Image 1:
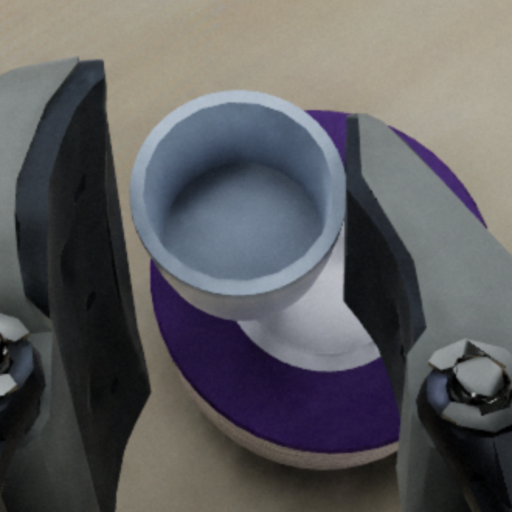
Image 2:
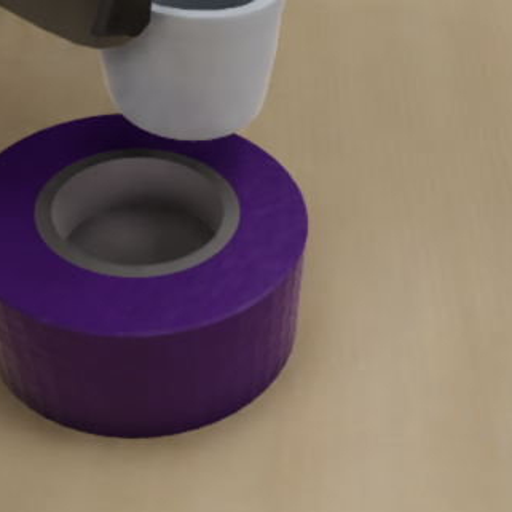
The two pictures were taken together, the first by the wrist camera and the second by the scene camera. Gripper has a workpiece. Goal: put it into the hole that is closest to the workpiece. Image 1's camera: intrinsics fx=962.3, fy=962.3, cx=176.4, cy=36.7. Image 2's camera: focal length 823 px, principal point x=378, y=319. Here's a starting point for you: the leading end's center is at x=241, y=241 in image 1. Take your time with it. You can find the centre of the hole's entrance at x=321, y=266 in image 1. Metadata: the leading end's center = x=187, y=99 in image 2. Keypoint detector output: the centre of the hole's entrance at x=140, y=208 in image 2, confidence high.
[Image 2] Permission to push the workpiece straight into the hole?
No. Shift the workpiece 8.7 mm to the left and 9.6 mm nearer to the camera. Then guide it straight in.

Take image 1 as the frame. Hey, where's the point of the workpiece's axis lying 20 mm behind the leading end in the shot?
x=237, y=194

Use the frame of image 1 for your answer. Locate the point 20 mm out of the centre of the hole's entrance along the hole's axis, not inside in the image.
x=327, y=229

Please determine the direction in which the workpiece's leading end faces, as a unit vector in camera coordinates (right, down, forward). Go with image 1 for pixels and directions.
[0.09, 0.50, 0.86]

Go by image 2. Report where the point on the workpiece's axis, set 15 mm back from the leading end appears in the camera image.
x=187, y=15

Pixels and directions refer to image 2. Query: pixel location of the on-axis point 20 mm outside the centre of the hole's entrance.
x=132, y=107

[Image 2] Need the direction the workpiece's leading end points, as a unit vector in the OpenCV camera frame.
[-0.17, 0.67, 0.73]

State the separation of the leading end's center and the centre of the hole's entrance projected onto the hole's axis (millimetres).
15.5 mm

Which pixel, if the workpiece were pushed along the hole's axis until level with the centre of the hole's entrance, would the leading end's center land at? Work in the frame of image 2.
x=189, y=173

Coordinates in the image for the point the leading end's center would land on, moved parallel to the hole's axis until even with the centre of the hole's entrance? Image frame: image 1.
x=244, y=268
